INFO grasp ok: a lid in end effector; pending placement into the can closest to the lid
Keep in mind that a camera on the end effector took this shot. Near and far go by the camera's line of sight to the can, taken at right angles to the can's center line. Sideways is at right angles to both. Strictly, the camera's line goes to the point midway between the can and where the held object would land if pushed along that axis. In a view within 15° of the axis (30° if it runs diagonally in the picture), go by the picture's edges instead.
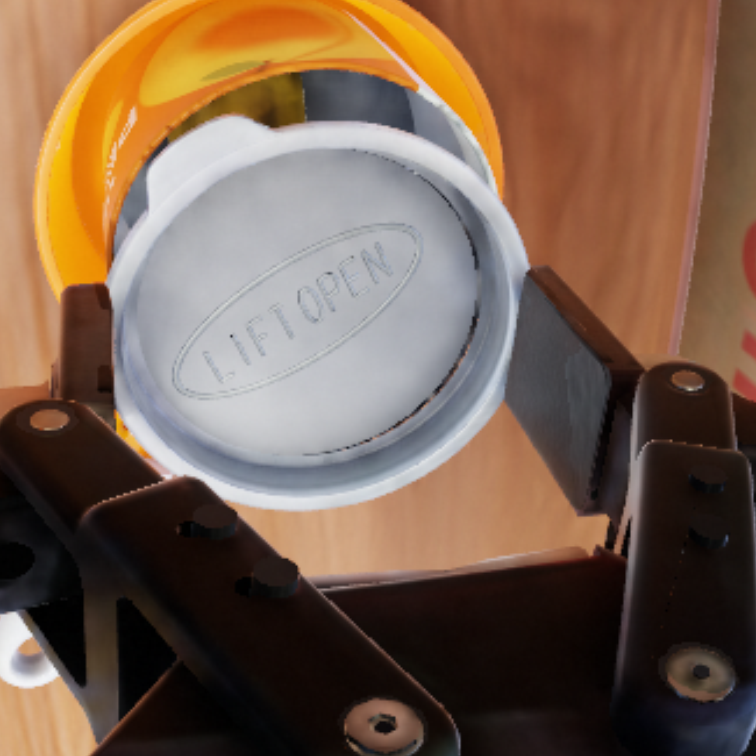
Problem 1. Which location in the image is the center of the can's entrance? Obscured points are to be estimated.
(310, 257)

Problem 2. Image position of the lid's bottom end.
(311, 308)

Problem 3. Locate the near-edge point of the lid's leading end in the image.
(241, 141)

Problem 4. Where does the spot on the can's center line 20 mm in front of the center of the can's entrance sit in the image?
(335, 317)

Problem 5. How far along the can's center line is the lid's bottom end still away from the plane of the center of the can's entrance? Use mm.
5.0 mm

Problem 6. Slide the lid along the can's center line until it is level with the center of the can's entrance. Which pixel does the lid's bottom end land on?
(305, 294)

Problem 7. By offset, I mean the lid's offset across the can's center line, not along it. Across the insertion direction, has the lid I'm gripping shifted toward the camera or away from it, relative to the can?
It has shifted away from the camera.

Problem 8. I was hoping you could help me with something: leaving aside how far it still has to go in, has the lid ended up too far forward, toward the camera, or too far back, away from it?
back

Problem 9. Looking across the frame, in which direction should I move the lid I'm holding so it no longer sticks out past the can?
To the right.
